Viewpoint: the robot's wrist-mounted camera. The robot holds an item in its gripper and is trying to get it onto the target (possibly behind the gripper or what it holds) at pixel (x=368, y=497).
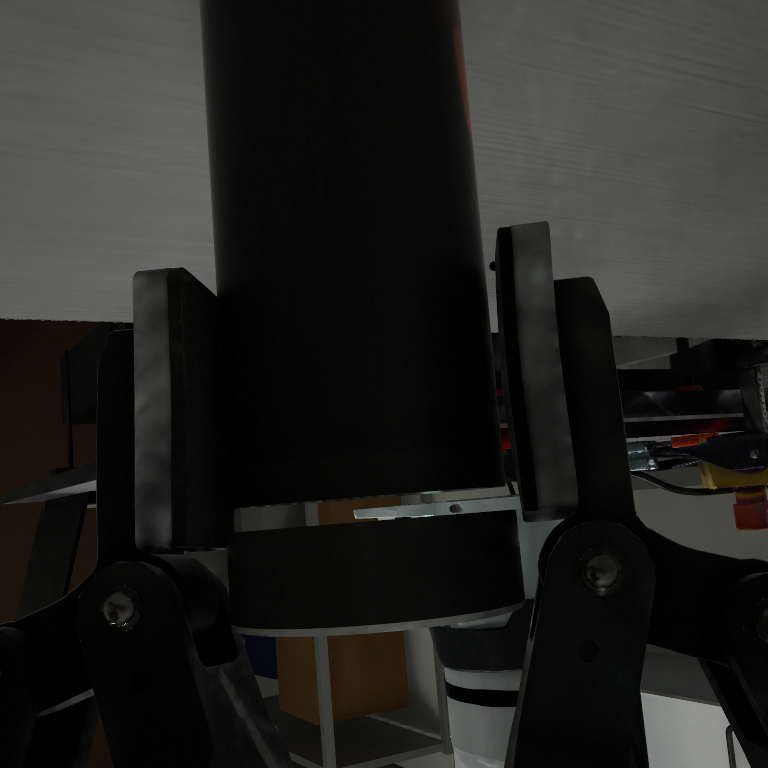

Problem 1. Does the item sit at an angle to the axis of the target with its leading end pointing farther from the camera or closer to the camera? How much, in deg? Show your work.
If it were straight, the item would be seen about 91° from end-on
It's seen about 90° from end-on
Its back end leans 91 - 90 = 1° closer to the camera, so its leading end points farther from the camera
Final answer: 1° farther

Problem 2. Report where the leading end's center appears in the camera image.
(371, 521)

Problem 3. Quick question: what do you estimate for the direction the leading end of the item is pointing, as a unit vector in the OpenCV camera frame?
[-0.08, -0.99, 0.15]

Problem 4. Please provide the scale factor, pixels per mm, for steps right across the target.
6.8

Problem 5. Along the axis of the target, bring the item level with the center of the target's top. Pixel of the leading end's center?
(369, 497)
